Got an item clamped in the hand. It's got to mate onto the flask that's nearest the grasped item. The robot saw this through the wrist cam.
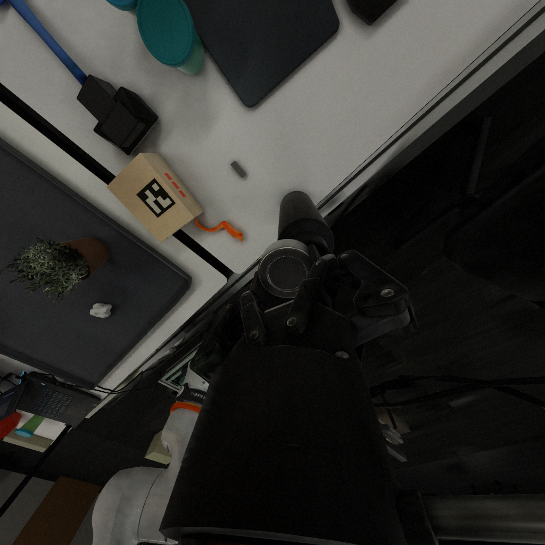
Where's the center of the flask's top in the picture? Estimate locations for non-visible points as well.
[308, 261]
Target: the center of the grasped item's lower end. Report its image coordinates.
[287, 264]
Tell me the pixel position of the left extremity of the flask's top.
[286, 264]
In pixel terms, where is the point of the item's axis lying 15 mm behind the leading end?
[287, 271]
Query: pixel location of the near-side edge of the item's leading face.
[283, 238]
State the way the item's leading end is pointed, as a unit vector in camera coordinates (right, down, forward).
[0.10, -0.48, 0.87]
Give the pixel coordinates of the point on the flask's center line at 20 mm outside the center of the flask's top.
[311, 270]
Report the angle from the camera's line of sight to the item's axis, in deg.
27
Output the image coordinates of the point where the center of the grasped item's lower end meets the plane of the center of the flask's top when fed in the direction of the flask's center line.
[287, 259]
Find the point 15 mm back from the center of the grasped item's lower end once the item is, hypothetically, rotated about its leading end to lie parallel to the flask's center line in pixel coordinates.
[288, 271]
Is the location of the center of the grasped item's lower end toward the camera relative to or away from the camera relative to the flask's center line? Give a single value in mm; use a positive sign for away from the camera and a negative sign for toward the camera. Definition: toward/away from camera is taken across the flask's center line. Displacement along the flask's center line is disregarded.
-6
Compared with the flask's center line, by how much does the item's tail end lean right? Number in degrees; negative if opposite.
-3
